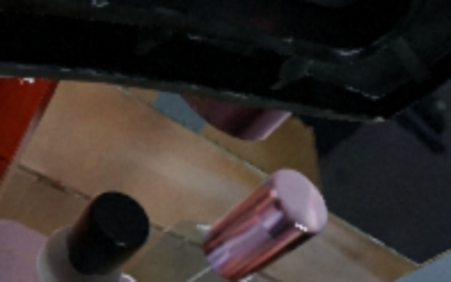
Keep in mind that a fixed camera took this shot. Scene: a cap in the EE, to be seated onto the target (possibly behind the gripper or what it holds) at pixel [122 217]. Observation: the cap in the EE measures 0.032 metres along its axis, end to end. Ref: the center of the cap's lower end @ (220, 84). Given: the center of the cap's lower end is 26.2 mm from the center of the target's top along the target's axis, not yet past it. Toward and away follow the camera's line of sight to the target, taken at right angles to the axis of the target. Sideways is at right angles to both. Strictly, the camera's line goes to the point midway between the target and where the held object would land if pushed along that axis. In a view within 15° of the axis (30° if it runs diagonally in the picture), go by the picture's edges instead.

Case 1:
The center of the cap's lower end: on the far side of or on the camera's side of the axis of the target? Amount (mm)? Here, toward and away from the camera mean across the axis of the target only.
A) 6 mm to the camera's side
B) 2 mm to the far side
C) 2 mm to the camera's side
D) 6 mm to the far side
D

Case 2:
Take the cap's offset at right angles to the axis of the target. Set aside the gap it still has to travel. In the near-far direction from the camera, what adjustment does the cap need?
Move it nearer the camera.
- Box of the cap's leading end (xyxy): [159, 29, 272, 142]
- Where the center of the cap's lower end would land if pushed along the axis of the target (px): (130, 190)
